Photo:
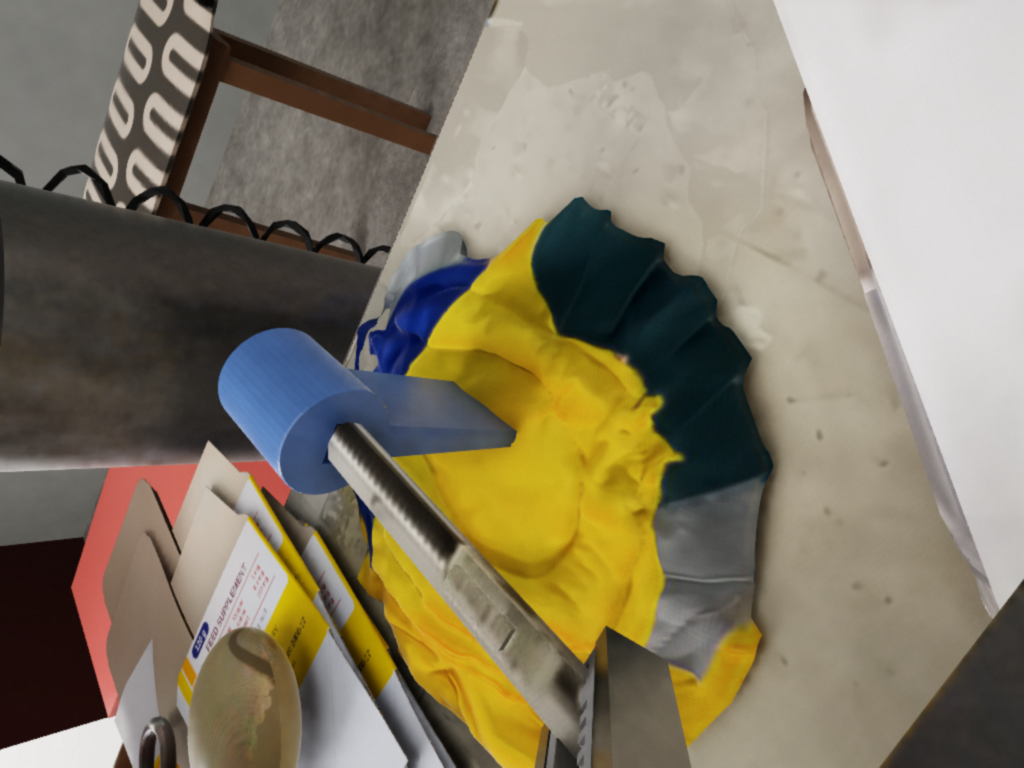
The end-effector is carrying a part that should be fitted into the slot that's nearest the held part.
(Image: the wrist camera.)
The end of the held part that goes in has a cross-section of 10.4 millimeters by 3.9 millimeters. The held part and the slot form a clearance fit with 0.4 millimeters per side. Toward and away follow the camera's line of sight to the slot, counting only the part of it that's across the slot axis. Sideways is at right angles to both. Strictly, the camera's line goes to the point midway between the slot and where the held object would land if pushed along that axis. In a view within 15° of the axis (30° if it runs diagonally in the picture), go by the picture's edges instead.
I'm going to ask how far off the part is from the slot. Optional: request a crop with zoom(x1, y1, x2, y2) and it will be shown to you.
zoom(270, 390, 420, 540)
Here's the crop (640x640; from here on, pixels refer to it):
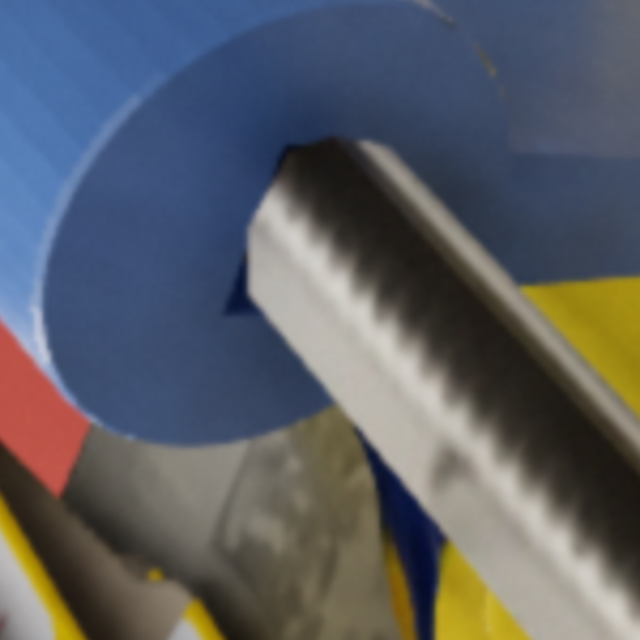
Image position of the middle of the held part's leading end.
(297, 195)
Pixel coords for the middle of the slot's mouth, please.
(288, 230)
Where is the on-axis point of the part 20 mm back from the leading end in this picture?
(473, 397)
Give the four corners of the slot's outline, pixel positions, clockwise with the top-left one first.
(284, 145), (354, 145), (292, 312), (222, 315)
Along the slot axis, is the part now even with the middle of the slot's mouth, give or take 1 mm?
yes
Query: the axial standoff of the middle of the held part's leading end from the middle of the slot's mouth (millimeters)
0.8 mm
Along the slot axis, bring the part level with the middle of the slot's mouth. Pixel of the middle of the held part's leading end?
(289, 187)
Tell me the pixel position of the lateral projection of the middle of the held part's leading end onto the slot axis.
(296, 238)
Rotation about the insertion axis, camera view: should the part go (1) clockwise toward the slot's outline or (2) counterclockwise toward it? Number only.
2
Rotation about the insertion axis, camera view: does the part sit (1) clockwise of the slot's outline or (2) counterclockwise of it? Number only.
1
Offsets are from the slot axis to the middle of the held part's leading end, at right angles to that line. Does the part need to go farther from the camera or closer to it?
Farther from the camera, by 2.5 mm.
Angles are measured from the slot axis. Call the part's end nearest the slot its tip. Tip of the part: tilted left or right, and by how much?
Right by 2°
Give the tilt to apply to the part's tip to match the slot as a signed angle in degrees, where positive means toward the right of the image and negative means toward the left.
-2°
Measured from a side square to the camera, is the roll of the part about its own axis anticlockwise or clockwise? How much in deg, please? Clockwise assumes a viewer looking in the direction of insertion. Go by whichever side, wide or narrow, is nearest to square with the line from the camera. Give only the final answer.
anticlockwise, 30°
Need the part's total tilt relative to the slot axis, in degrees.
3°
